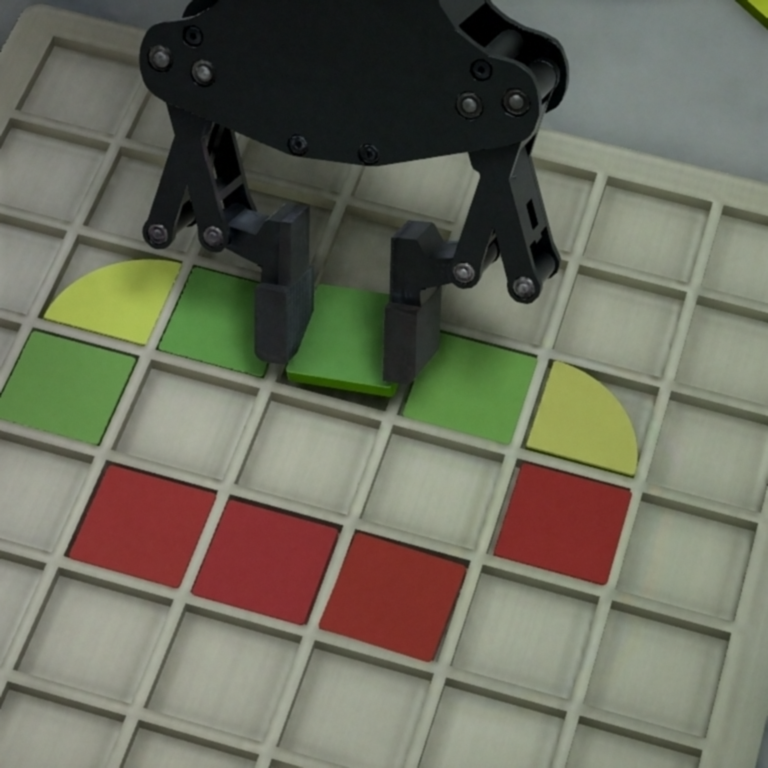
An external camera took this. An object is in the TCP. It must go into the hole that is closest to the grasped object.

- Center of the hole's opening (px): (347, 352)
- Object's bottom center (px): (356, 344)
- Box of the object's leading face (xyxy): [287, 292, 425, 397]
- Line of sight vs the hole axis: 36 degrees
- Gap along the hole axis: 4.3 mm
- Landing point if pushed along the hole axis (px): (356, 355)
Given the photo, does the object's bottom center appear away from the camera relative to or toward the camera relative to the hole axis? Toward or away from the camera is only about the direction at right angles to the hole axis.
Toward
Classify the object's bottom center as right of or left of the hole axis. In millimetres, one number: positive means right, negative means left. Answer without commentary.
2.1
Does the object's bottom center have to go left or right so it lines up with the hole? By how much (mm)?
2.1 mm left
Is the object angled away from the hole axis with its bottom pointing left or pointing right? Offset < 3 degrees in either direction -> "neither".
Right
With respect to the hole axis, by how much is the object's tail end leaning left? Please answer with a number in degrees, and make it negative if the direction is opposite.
11
